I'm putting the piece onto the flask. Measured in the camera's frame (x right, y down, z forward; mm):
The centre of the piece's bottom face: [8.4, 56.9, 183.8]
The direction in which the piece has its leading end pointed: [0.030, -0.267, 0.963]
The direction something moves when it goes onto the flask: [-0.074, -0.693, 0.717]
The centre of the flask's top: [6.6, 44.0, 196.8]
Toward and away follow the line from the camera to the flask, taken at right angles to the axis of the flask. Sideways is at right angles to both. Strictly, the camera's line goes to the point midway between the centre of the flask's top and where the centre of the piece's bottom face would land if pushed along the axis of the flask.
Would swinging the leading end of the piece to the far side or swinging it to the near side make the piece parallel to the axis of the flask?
Near side
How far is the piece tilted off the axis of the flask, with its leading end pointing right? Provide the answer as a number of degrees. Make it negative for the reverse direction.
3
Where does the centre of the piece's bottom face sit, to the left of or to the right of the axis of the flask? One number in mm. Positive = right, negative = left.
0.4
